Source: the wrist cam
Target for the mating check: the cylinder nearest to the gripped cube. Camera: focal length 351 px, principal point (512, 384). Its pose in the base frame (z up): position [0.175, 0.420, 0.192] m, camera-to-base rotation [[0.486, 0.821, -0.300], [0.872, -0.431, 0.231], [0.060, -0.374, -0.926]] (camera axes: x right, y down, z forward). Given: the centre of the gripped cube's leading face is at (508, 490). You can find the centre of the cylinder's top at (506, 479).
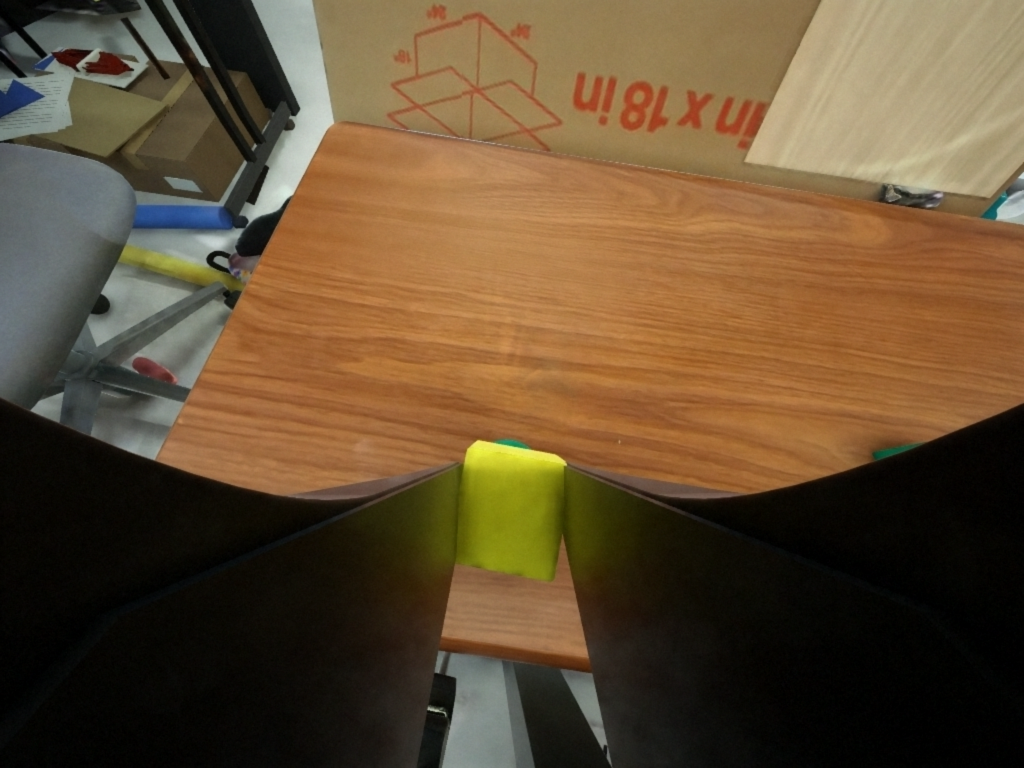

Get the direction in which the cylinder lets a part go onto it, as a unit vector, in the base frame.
[0.00, 0.00, -1.00]

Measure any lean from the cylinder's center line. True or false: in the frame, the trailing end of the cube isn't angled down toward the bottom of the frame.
False

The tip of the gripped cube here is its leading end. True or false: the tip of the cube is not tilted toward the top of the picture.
False

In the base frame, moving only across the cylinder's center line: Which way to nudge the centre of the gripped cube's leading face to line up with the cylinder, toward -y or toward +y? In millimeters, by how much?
+y, 1.7 mm

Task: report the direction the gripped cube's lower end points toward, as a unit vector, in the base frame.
[-0.23, 0.19, -0.96]

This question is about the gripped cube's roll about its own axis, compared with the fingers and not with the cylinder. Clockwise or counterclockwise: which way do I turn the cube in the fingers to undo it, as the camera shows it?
counterclockwise

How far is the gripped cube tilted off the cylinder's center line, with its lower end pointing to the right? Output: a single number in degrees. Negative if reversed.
3

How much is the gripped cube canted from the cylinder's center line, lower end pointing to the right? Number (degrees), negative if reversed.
3

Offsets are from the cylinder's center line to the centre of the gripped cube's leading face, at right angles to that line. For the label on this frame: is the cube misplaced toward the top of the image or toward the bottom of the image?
Bottom

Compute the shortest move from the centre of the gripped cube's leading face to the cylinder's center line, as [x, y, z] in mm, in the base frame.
[-4.3, 1.7, 0.0]
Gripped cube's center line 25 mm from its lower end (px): (508, 510)
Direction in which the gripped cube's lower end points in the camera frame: [-0.01, 0.09, 1.00]
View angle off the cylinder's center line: 7 degrees

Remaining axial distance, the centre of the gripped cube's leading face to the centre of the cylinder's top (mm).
Can't tell exactly when looking along the axis: probably 2 to 16 mm. A side view would help.
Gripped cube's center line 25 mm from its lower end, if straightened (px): (513, 482)
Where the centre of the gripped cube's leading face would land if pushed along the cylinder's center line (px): (507, 492)
